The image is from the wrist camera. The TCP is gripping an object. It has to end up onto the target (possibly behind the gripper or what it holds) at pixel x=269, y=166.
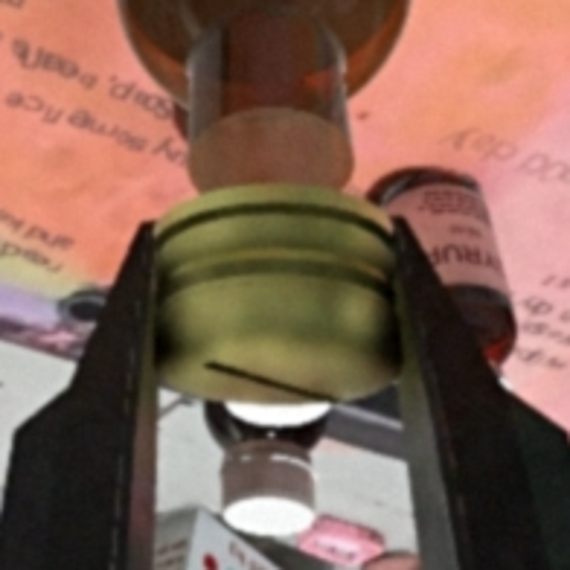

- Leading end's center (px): (271, 233)
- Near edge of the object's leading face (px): (268, 178)
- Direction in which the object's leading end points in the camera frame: [0.04, -0.86, 0.51]
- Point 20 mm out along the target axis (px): (275, 292)
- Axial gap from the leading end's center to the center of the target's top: 10 mm
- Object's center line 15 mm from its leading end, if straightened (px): (275, 335)
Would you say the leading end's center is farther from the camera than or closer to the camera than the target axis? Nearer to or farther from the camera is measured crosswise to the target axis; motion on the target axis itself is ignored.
Farther
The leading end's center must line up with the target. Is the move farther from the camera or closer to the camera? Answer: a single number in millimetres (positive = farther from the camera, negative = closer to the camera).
-2
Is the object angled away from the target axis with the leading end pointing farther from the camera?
No
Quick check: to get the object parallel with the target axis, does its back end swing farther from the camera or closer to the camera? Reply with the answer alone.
Closer
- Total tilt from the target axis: 14°
